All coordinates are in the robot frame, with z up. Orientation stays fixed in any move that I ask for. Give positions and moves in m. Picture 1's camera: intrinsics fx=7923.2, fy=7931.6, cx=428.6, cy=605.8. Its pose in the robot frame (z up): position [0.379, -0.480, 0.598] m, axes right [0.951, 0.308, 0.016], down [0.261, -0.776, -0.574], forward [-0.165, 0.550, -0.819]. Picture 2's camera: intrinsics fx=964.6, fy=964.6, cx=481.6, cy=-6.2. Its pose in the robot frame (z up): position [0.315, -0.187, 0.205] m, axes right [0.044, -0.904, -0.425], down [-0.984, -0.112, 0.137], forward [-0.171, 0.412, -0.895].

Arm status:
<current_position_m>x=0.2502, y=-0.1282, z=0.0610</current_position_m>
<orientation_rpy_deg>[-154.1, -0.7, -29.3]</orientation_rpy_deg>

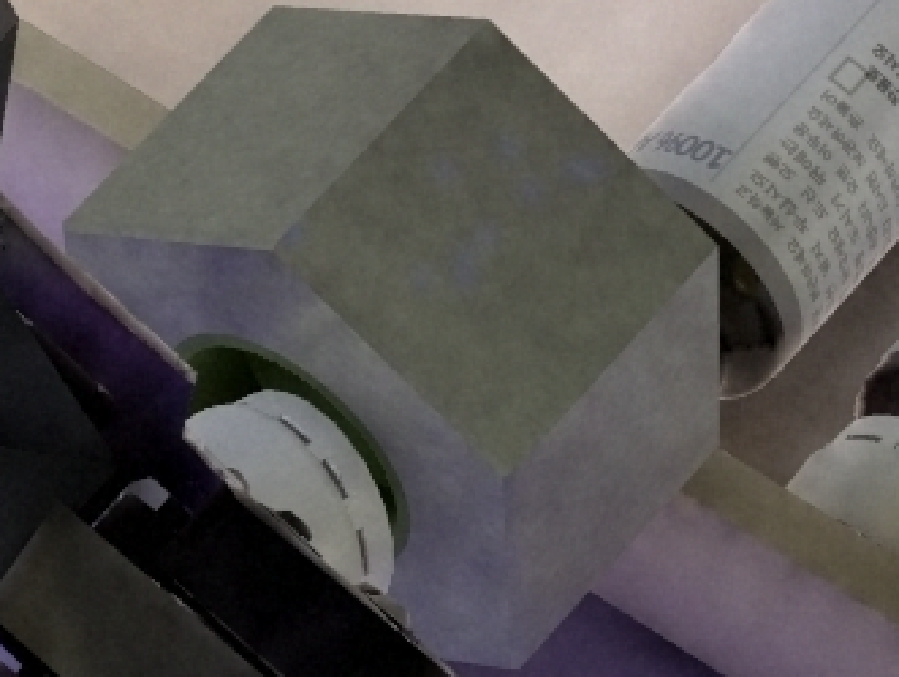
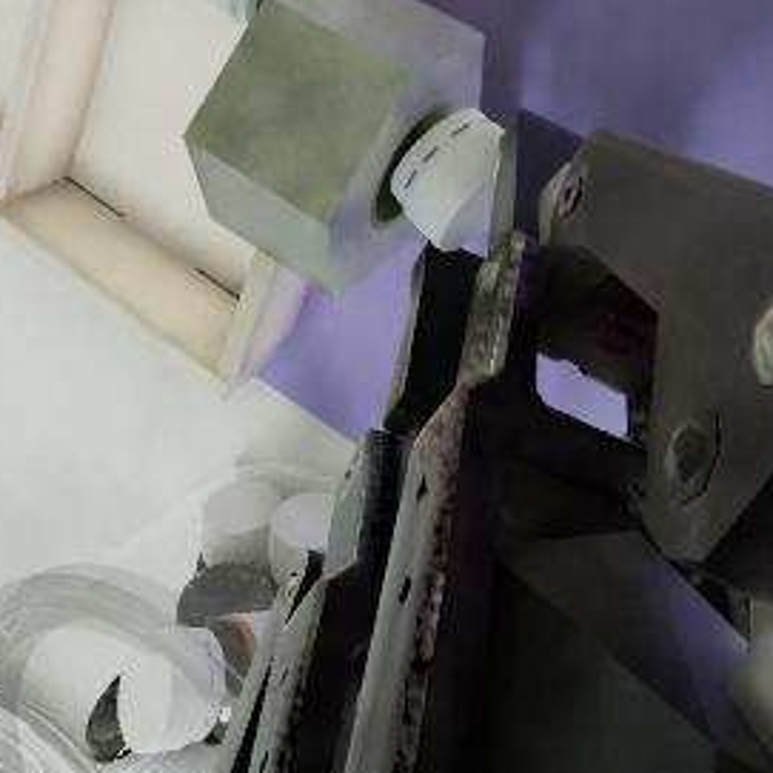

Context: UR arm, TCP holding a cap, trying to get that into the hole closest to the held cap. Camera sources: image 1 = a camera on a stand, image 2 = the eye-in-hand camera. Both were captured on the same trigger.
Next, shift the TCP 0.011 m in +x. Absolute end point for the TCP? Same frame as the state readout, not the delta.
x=0.2612, y=-0.1282, z=0.0610
